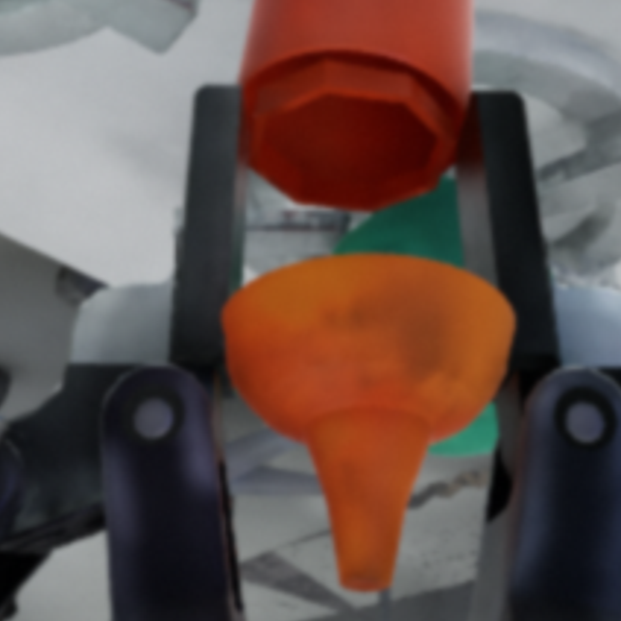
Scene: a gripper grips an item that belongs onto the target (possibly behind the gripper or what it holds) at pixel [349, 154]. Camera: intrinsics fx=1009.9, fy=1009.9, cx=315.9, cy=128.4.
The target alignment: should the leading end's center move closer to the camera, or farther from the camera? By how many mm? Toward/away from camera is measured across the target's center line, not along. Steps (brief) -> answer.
Leading end at [365, 328], target at [349, 154]
Gap along the axis ≈ 28.6 mm
Pushed straight on, it lands at [367, 141]
Its miss has a component of 13.6 px closer to the camera
Scale that way ≈ 4.39 px/mm
Offset = 13.6 / 4.39 = 3.1 mm
Final answer: 3.1 mm farther
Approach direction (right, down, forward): [0.04, -0.78, 0.63]
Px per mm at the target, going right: 7.1
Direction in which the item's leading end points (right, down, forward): [-0.01, -0.77, 0.63]
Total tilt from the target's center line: 3°
